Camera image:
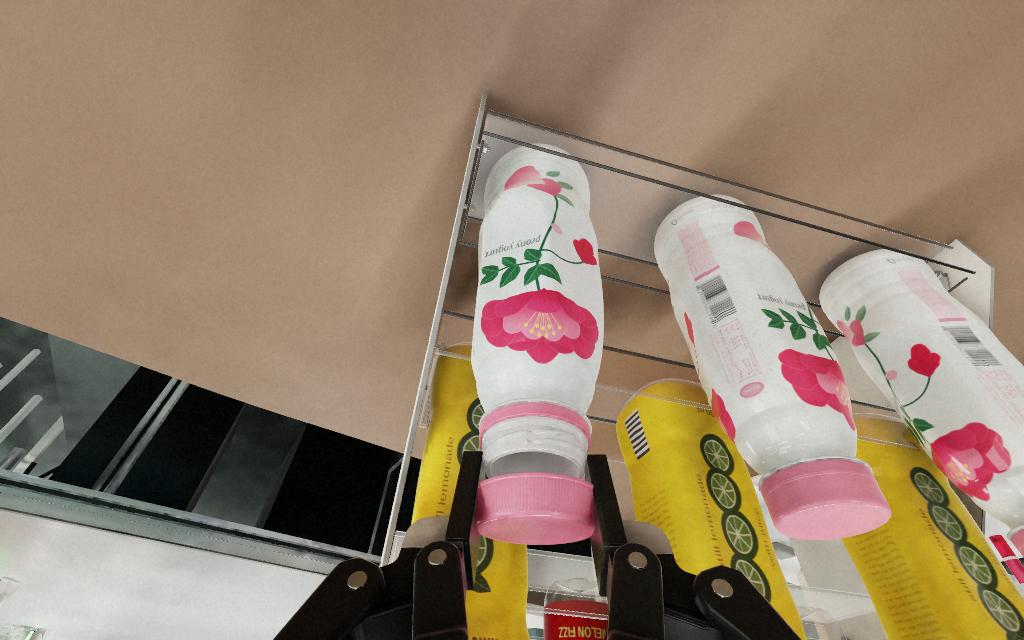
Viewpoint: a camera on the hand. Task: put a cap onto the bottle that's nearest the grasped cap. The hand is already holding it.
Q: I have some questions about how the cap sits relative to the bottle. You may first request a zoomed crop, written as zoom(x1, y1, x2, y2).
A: zoom(420, 410, 590, 580)
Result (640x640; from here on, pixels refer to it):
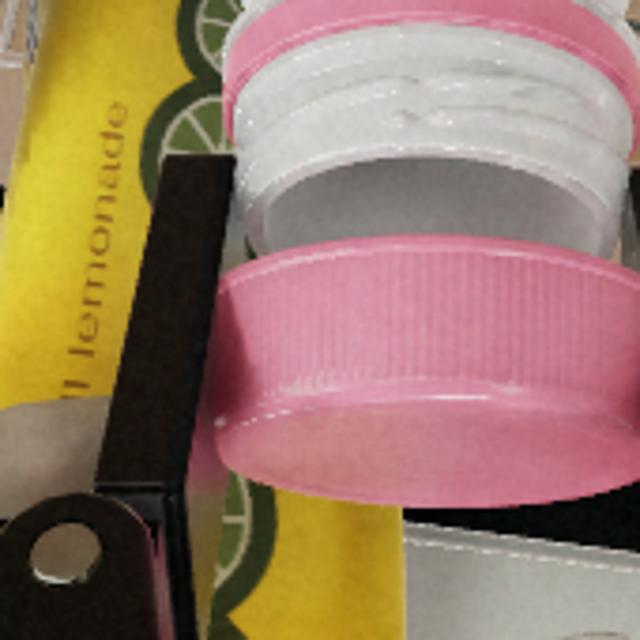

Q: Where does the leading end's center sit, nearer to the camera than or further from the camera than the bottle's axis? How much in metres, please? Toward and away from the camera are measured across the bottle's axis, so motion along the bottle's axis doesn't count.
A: nearer, 0.0001 m

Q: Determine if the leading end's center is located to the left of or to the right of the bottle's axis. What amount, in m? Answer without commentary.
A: right, 0.0004 m

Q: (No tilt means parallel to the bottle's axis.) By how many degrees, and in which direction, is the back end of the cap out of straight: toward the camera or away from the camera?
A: 6°, away from the camera

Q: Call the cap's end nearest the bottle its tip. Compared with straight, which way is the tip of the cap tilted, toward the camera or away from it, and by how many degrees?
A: Toward the camera, 6°

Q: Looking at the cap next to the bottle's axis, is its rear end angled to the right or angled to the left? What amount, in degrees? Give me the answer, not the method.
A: right, 1°

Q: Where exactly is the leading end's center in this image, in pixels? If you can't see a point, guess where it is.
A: (434, 314)

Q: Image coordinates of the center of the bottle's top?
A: (430, 238)

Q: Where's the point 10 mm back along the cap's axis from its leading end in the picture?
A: (435, 435)

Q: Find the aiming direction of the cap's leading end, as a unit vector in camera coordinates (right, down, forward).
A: [0.02, -0.78, 0.62]

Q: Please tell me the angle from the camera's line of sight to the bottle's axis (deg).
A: 65°

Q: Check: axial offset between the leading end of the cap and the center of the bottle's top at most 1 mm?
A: no

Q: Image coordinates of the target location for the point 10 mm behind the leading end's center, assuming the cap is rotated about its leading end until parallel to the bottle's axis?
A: (433, 431)

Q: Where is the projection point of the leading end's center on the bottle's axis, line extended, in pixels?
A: (429, 314)

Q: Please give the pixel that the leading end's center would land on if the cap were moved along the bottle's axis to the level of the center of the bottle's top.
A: (435, 238)
